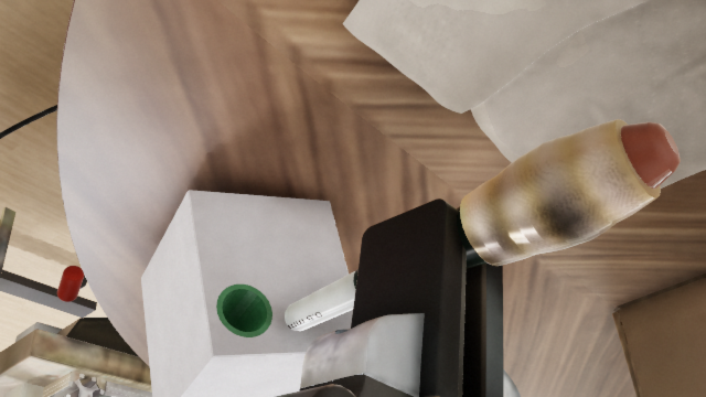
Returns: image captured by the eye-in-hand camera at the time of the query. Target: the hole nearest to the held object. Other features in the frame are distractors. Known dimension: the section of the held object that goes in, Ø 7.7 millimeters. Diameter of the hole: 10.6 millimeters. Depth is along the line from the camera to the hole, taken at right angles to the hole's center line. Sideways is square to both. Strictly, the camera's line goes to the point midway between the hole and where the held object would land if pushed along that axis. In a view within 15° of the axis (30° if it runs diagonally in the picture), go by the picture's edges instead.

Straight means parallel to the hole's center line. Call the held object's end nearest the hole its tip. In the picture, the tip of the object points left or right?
left
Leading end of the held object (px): (291, 319)
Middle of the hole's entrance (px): (244, 310)
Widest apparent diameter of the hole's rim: 47 px
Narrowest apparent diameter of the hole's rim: 40 px
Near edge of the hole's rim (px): (231, 325)
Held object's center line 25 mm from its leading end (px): (371, 282)
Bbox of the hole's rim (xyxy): [222, 289, 267, 332]
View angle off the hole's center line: 34°
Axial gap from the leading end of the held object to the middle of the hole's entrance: 2 mm
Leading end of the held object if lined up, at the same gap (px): (247, 306)
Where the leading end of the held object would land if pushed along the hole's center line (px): (288, 323)
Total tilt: 18°
